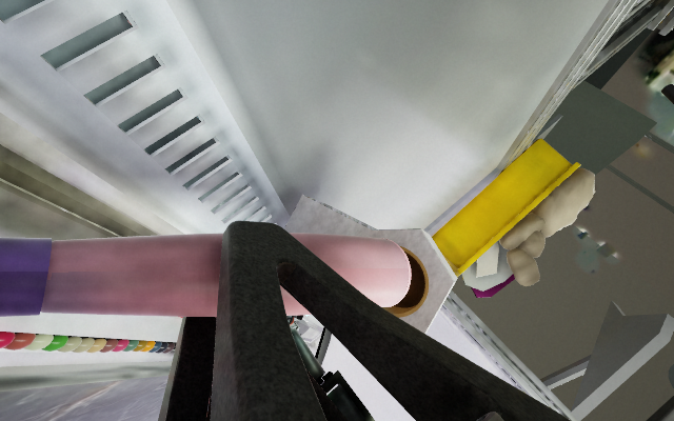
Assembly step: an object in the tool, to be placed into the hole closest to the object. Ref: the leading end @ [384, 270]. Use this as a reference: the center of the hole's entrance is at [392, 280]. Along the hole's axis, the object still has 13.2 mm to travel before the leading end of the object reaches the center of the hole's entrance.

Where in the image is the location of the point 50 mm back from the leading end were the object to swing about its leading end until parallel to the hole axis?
[339, 274]

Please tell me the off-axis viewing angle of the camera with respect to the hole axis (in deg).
13°

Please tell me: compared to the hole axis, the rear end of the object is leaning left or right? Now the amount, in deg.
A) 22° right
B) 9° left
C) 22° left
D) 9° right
C

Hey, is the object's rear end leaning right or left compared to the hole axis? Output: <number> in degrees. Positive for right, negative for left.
-22

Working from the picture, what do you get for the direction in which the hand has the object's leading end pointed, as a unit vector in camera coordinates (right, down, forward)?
[0.69, 0.08, 0.72]

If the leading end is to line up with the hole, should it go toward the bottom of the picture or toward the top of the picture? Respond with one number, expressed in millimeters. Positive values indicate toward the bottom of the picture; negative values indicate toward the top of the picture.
4.6

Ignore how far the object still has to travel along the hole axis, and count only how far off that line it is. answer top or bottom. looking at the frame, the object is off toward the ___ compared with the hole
top

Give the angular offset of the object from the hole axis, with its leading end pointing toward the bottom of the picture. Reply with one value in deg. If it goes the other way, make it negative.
-2
